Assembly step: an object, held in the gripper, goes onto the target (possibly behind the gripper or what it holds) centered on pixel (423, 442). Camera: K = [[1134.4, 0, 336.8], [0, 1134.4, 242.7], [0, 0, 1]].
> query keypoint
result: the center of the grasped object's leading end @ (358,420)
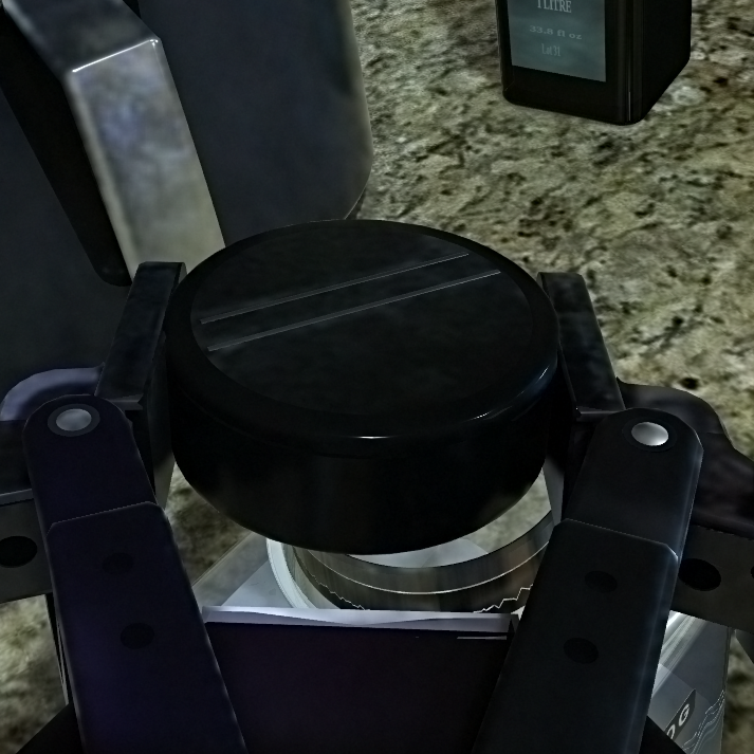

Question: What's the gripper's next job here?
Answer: Tilt the object's top 10° to the left and 7° nearer to the camera, pivoting on its bottom. Move the object 9 mm to the right and 3 mm further from the camera. Then guide it straight on.

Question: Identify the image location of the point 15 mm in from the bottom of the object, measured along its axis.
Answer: (360,335)

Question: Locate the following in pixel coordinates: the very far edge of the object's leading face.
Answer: (339,317)

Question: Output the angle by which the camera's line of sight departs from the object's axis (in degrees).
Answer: 52°

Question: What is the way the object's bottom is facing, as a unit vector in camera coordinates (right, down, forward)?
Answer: [-0.01, 0.87, 0.49]

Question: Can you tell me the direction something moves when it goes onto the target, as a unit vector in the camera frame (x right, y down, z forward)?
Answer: [0.16, 0.78, 0.60]

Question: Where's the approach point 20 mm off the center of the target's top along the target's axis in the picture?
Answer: (408,347)

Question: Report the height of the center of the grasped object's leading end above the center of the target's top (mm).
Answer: 10 mm

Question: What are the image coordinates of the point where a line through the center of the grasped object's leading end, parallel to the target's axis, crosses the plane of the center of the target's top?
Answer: (368,467)

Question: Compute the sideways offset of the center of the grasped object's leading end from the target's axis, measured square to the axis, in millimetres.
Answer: 10 mm
